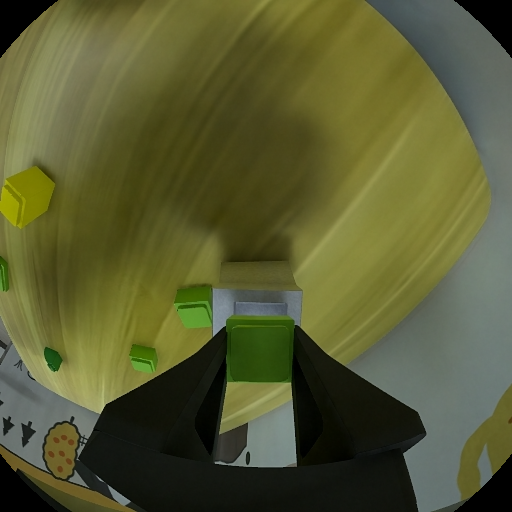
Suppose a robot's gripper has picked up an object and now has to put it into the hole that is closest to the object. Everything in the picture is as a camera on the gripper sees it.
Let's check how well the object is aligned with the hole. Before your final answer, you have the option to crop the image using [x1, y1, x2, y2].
[200, 260, 310, 370]
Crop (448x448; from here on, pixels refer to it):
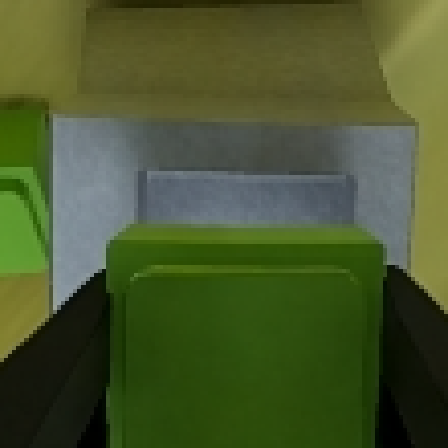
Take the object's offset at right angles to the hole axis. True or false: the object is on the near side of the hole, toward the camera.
False
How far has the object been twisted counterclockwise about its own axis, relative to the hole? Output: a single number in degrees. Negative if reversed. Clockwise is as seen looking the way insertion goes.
1
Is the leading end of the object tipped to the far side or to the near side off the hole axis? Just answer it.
far side
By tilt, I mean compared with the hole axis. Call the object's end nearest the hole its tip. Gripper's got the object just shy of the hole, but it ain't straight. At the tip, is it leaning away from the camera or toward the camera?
Away
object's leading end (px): (244, 341)
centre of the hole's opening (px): (243, 278)
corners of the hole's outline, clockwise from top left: (136, 169), (357, 175), (345, 375), (135, 370)
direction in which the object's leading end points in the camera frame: [0.02, 0.16, 0.99]
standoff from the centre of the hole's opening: 21.1 mm
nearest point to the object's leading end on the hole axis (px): (244, 328)
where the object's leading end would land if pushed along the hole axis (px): (243, 289)
